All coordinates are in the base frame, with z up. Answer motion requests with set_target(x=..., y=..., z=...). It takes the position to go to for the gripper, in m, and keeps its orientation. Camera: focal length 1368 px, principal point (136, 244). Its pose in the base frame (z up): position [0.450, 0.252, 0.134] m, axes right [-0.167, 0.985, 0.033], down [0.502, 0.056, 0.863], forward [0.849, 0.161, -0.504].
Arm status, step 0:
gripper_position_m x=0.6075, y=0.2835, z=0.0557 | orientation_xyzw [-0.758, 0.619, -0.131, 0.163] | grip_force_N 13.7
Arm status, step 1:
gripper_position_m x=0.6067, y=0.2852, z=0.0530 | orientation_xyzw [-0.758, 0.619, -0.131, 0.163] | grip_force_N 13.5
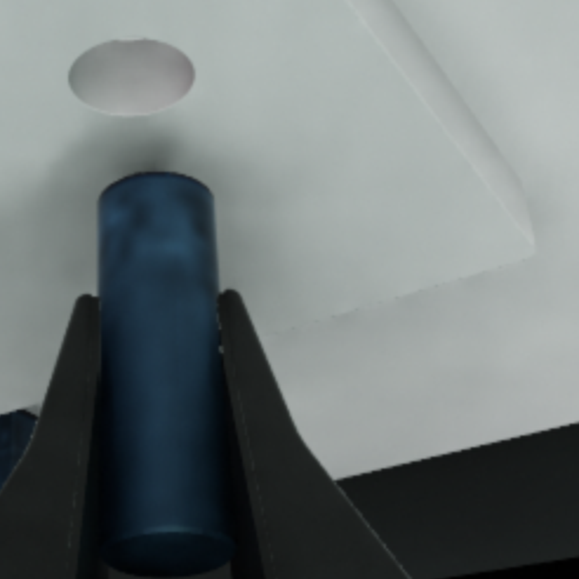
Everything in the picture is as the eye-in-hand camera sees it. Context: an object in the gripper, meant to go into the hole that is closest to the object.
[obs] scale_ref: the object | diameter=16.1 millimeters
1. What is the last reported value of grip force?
13.5 N
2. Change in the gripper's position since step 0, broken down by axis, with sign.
x=-0.0008, y=0.0017, z=-0.0027
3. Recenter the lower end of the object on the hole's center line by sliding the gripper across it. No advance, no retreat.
set_target(x=0.6001, y=0.2813, z=0.0530)
